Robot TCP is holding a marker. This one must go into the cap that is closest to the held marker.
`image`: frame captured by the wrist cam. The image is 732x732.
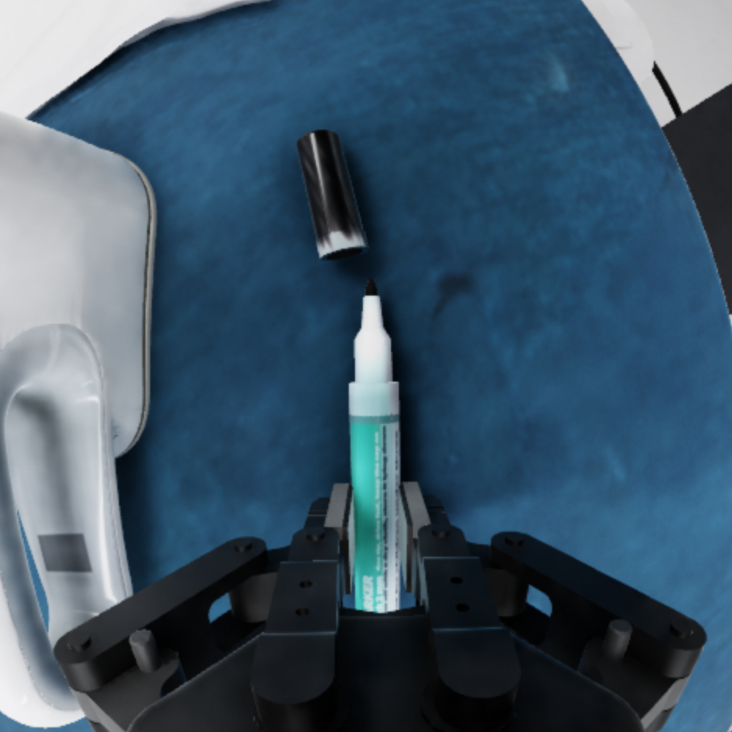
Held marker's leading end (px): (371, 279)
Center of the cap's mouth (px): (344, 254)
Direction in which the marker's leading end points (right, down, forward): [-0.03, -0.97, -0.25]
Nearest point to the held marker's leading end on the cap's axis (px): (351, 283)
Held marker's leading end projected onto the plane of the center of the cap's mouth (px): (364, 250)
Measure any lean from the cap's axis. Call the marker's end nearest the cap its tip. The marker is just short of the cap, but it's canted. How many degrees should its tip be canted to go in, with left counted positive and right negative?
+11°
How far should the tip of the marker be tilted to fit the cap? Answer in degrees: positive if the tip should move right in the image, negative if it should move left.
-11°
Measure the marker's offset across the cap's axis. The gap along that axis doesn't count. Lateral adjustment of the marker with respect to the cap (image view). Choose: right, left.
Left
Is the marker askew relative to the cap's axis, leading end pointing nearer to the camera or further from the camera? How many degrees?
Further, 3°
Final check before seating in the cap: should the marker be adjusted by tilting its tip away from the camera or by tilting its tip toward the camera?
It should be adjusted by tilting its tip 3° toward the camera.
